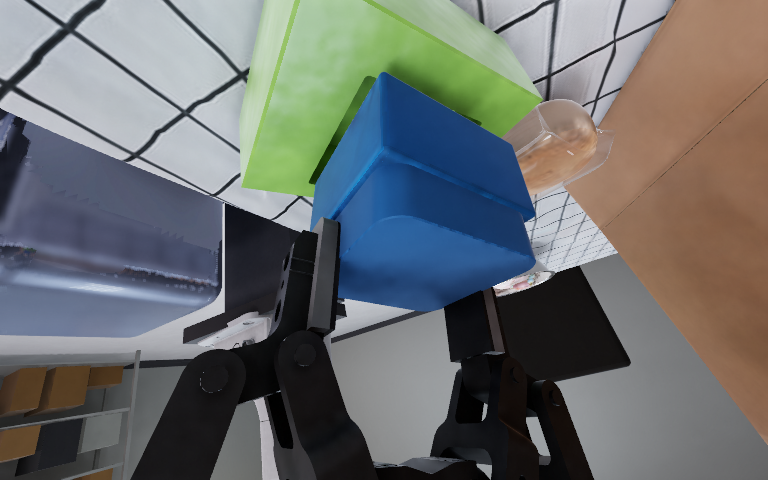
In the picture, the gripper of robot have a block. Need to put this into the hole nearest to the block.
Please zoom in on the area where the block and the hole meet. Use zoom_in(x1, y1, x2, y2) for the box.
zoom_in(170, 0, 610, 440)
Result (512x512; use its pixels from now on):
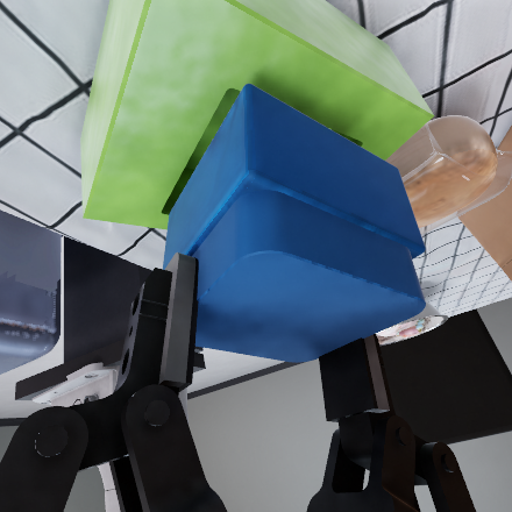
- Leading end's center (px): (276, 191)
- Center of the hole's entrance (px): (258, 179)
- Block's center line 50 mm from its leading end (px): (286, 309)
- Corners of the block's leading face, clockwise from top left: (246, 78), (399, 167), (292, 255), (168, 213)
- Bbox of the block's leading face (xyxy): [168, 78, 399, 255]
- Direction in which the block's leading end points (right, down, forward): [-0.02, -0.86, 0.51]
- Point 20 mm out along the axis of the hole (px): (270, 216)
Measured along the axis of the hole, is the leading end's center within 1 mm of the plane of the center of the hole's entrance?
No
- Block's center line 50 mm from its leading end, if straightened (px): (315, 311)
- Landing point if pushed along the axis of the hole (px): (265, 159)
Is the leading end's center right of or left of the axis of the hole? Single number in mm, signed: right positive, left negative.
+5.2
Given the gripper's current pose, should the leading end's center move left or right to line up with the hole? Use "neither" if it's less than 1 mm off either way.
Left
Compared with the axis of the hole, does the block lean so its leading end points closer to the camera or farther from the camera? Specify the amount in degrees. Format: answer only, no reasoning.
Farther, 8 degrees
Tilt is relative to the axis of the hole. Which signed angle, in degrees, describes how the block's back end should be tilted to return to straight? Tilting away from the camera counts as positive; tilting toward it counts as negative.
+8°
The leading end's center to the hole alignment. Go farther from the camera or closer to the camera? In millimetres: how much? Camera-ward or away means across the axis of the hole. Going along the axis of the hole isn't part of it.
Farther, 9.9 mm
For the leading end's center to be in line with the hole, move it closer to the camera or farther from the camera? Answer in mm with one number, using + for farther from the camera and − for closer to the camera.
+9.9
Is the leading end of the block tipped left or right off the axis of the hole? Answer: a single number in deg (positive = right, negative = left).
+10
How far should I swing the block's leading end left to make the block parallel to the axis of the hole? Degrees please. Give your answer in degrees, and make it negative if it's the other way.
+10
